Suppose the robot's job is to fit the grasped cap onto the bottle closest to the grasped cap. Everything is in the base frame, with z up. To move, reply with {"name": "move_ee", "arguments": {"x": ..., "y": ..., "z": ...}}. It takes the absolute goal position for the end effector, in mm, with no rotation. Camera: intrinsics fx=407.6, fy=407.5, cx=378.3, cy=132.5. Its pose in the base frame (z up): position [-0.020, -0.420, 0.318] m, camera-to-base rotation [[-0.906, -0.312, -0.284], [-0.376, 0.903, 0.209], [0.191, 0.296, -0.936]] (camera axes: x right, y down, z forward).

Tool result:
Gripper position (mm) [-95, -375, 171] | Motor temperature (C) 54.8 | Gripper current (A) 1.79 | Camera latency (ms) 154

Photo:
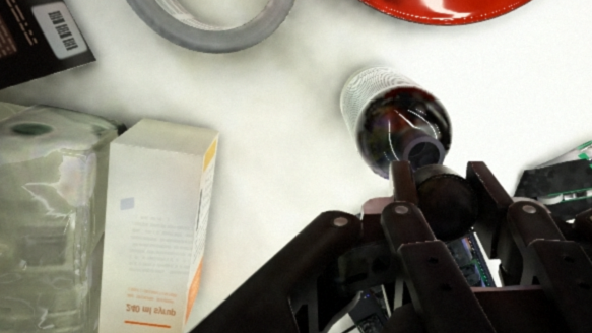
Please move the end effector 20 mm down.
{"name": "move_ee", "arguments": {"x": -95, "y": -375, "z": 151}}

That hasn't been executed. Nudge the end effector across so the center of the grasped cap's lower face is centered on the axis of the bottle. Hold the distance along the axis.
{"name": "move_ee", "arguments": {"x": -101, "y": -380, "z": 171}}
